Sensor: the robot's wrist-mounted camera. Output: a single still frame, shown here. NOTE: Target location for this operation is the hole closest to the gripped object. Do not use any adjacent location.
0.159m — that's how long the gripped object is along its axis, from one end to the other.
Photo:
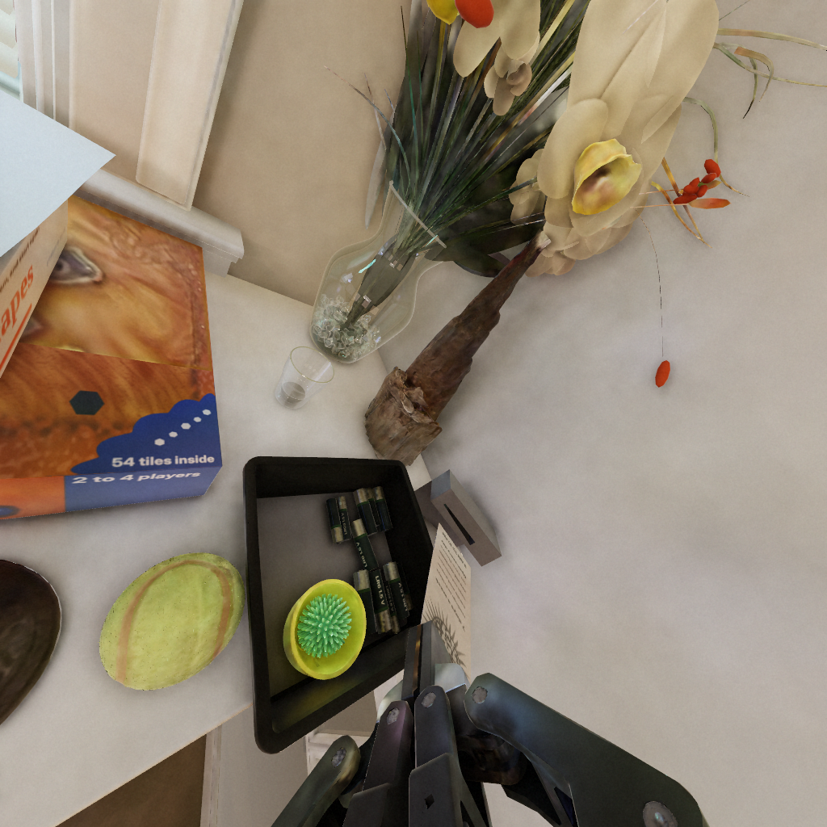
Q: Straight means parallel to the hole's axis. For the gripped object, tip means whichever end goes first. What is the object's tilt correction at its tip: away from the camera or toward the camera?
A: The tip needs 14.7° toward the camera.
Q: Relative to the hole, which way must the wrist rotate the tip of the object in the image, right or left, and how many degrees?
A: Left, 3.0 degrees
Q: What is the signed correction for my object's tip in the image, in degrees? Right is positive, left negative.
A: -3.0°
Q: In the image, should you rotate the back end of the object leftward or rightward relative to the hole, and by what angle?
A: Rightward, 3.0°
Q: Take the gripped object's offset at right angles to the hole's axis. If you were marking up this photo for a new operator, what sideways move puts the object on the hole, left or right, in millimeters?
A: Right, 7 mm
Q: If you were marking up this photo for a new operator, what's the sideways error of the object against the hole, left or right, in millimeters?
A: Left, 7 mm
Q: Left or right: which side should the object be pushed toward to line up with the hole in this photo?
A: right
